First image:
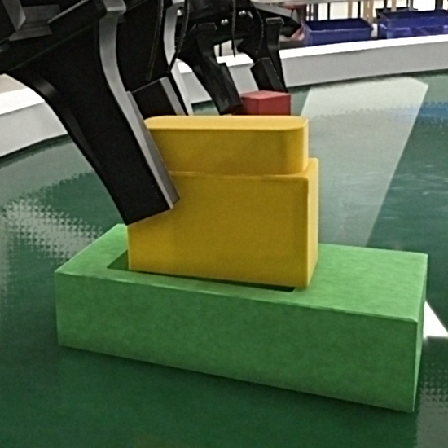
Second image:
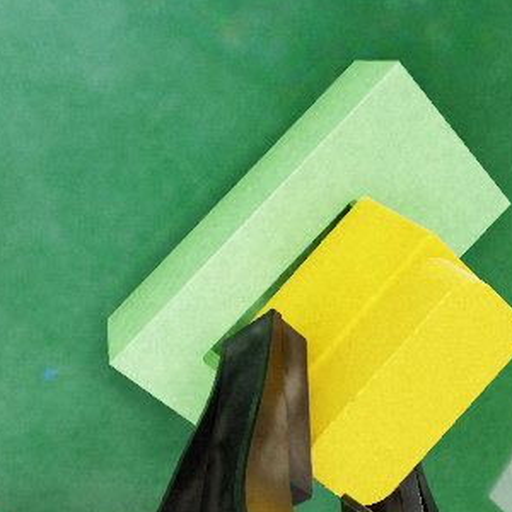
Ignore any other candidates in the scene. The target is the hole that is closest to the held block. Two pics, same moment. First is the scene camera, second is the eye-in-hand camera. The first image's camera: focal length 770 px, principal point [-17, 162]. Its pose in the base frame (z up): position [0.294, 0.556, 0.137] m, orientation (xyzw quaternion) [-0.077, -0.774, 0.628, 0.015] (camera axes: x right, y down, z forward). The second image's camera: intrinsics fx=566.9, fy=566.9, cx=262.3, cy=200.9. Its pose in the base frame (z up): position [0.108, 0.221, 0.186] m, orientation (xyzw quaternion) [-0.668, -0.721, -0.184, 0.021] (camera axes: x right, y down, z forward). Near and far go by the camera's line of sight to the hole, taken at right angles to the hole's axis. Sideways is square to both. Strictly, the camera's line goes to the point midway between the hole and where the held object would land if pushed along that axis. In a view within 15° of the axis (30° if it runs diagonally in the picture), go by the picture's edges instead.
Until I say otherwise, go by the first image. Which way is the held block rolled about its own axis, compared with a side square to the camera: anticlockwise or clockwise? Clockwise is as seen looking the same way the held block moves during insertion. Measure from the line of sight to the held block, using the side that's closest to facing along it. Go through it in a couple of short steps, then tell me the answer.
Across its leading end, its midline runs from [140, 256] to [313, 272]
Square to the camera, that would run from [137, 262] to [313, 266]
So it's rolled about 13° clockwise
Answer: clockwise
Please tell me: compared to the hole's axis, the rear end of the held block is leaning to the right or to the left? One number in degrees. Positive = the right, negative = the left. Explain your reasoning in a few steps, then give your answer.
Leading end at [222, 264]
50 mm back along its center line: [219, 134]
If it were straight, that would be at [221, 134]
The difference has a component of 1.4 px to the left
At about 2.88 px/mm, that's 1.4 / 2.88 = 0.5 mm
Its rear end leans asin(0.5 / 50) = 1° that way, so its leading end points to the right
Answer: -1
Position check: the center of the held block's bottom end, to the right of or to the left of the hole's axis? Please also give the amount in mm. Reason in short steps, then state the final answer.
Leading end at [222, 264], hole at [206, 263]
Gap along the axis ≈ 0.5 mm
Pushed straight in, it lands at [222, 265]
Its miss has a component of 15.5 px to the right
Scale that way ≈ 2.75 px/mm
Offset = 15.5 / 2.75 = 5.6 mm
Answer: right, 5.6 mm
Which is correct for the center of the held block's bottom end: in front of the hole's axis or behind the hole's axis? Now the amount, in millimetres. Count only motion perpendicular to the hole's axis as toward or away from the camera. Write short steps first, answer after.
The first image: leading end at [222, 264], hole at [206, 263]
The second image: leading end at [328, 299], hole at [314, 312]
Let g be the gap along the axis, d the offset away from the first image's camera, and s the offset to the right in the first image
s ≈ 5.6 mm
In the first image it looks -0.2 mm out along the axis: 0.94 g + 0.34 d = -0.2
In the second image it looks -0.1 mm out along the axis: 0.54 g - 0.78 d - 0.31 s = -0.1
Solving: g = 0.4 mm, d = -1.8 mm
Answer: in front, 1.8 mm
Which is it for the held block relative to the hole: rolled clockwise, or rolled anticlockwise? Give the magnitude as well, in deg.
anticlockwise, 2°
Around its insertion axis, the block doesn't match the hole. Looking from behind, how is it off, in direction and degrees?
Counter-clockwise by 2°
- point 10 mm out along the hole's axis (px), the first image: [206, 238]
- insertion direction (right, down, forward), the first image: [0.07, 0.97, 0.21]
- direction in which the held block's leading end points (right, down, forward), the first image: [0.08, 0.97, 0.21]
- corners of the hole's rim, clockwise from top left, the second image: [354, 197], [420, 268], [278, 419], [200, 359]
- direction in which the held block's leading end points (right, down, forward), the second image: [-0.27, -0.25, 0.93]
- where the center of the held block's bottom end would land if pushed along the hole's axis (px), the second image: [328, 299]
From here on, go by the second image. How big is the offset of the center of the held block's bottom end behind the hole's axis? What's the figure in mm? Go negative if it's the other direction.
-0.3
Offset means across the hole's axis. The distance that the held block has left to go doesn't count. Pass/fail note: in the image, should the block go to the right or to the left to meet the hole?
To the left
